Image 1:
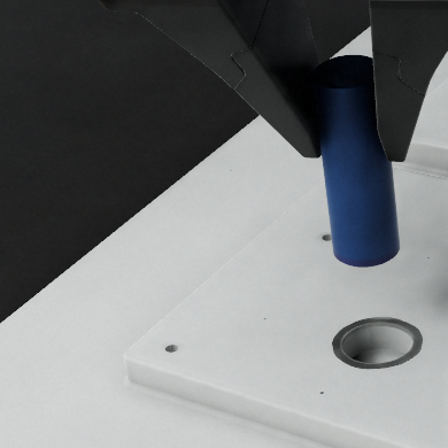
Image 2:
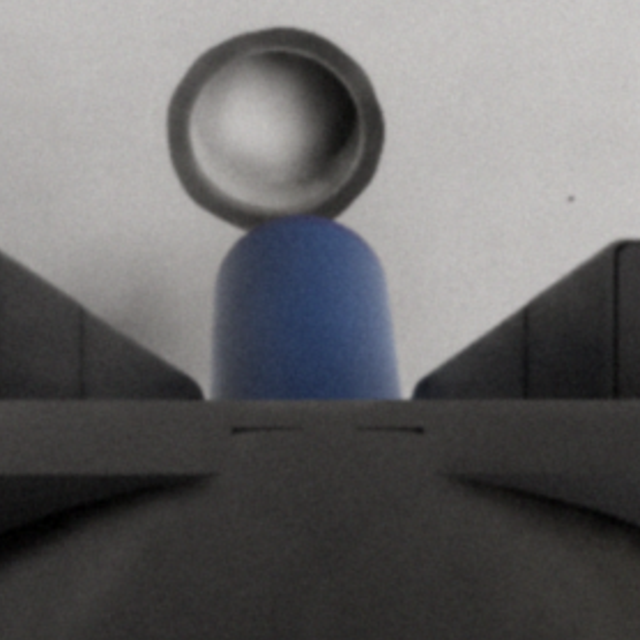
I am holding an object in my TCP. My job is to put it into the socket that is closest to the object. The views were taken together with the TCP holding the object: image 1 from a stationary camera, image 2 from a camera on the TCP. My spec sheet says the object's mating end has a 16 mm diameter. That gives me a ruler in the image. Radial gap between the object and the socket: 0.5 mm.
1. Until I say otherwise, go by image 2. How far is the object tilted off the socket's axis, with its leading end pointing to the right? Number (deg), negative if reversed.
0
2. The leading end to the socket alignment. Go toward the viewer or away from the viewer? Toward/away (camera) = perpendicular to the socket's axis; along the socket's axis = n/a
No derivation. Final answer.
Toward
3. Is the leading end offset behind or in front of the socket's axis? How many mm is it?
Behind, 7.3 mm
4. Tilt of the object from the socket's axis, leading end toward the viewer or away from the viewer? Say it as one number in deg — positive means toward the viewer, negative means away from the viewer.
-1
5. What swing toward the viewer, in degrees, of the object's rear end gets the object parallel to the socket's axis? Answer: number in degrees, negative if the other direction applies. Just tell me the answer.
-1
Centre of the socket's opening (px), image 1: [377, 343]
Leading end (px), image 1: [366, 250]
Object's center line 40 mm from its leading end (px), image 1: [352, 105]
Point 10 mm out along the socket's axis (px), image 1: [374, 308]
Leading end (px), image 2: [301, 294]
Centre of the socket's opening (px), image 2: [275, 131]
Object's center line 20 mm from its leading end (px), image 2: [303, 394]
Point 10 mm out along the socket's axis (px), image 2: [275, 169]
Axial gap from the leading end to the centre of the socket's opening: 22.1 mm
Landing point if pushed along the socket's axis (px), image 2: [298, 199]
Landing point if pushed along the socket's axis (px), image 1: [373, 325]
